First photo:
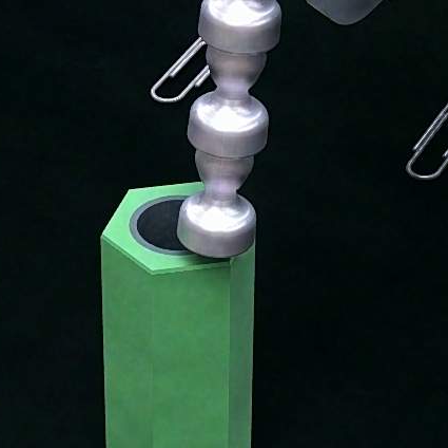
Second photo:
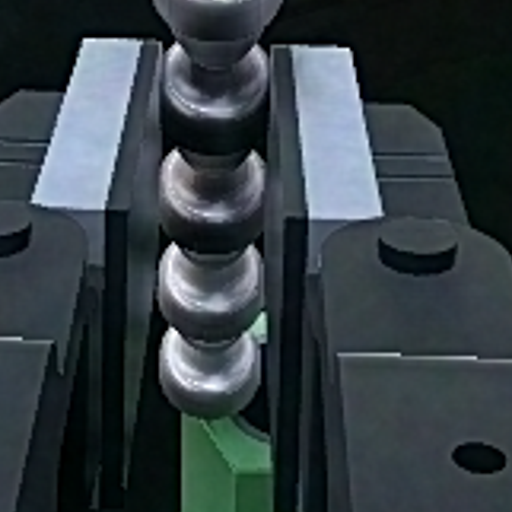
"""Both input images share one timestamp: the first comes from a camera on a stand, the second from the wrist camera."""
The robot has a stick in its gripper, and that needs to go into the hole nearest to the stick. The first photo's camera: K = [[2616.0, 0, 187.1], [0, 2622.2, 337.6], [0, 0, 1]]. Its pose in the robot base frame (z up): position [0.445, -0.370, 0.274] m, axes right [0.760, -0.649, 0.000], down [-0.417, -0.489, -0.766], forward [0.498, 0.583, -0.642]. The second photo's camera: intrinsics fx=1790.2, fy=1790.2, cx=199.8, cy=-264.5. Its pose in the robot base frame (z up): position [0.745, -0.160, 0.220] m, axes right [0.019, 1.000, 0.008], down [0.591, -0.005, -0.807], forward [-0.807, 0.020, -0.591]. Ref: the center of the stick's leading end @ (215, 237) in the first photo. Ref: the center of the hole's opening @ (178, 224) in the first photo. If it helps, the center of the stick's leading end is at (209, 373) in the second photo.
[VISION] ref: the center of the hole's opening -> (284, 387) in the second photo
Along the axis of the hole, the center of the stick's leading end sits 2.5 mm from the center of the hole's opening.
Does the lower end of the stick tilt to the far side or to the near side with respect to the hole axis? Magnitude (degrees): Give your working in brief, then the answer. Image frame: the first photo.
Lower end at (215, 237)
30 mm back along its center line: (237, 46)
If it were straight, that would be at (217, 54)
The difference has a component of 9.2 px to the far side
At about 4.29 px/mm, that's 9.2 / 4.29 = 2.1 mm
Its tail end leans asin(2.1 / 30) = 4° that way, so its lower end points to the near side
Final answer: 4° to the near side

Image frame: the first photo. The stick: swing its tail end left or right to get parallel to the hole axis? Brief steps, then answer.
Lower end at (215, 237)
30 mm back along its center line: (237, 46)
If it were straight, that would be at (217, 54)
The difference has a component of 20.3 px right
At about 7.66 px/mm, that's 20.3 / 7.66 = 2.7 mm
Its tail end leans asin(2.7 / 30) = 5° that way, so its lower end points left
Final answer: Left

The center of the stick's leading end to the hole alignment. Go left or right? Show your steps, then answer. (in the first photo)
Lower end at (215, 237), hole at (178, 224)
Gap along the axis ≈ 2.5 mm
Pushed straight in, it lands at (215, 252)
Its miss has a component of 36.9 px right
Scale that way ≈ 7.19 px/mm
Offset = 36.9 / 7.19 = 5.1 mm
Final answer: Left

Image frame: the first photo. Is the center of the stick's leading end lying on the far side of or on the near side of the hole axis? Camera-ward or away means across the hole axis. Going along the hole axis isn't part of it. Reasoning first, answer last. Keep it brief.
The first photo: lower end at (215, 237), hole at (178, 224)
The second photo: lower end at (209, 373), hole at (284, 387)
Let g be the gap along the axis, d the offset away from the first photo's camera, and s the offset to the right in the first photo
s ≈ 5.1 mm
In the first photo it looks -1.8 mm out along the axis: 0.79 g + 0.61 d - 0.01 s = -1.8
In the second photo it looks 0.8 mm out along the axis: 0.56 g - 0.47 d - 0.68 s = 0.8
Solving: g = 2.5 mm, d = -6.1 mm
Final answer: Near side
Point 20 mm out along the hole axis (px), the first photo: (178, 106)
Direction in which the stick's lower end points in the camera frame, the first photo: [-0.09, 0.81, 0.58]
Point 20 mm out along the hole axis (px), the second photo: (291, 269)
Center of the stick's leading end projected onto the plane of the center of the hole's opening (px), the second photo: (209, 387)
